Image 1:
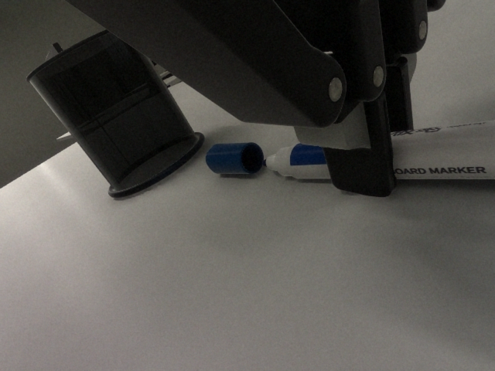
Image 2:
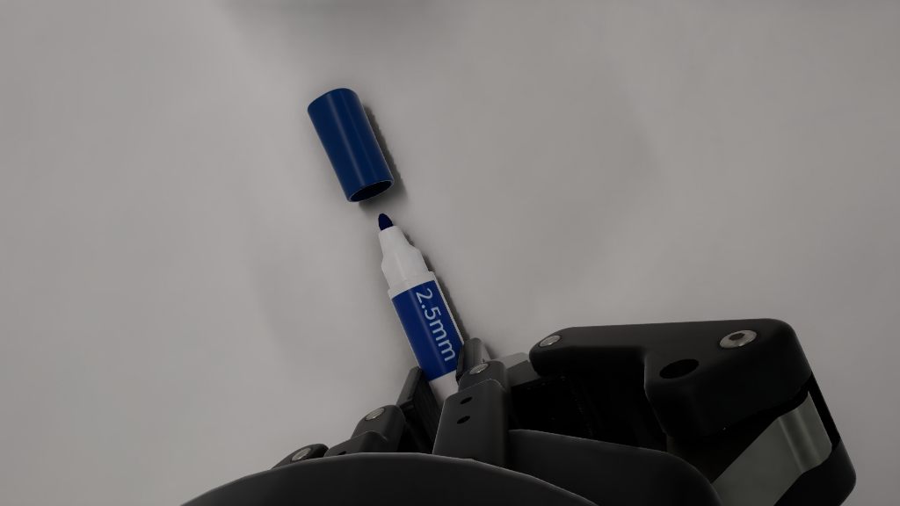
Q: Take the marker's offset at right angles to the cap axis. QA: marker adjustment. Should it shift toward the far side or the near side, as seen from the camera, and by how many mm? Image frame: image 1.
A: Near side, 1 mm

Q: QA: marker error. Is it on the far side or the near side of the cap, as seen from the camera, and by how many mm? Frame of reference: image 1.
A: Far side, 1 mm

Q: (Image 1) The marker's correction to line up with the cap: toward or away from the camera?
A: Toward

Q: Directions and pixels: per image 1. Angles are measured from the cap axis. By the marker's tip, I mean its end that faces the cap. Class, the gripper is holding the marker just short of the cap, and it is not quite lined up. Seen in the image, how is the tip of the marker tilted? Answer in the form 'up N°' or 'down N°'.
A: down 2°

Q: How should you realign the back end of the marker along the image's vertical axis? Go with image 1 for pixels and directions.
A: Tilt it down

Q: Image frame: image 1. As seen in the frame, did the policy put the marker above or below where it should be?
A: Below
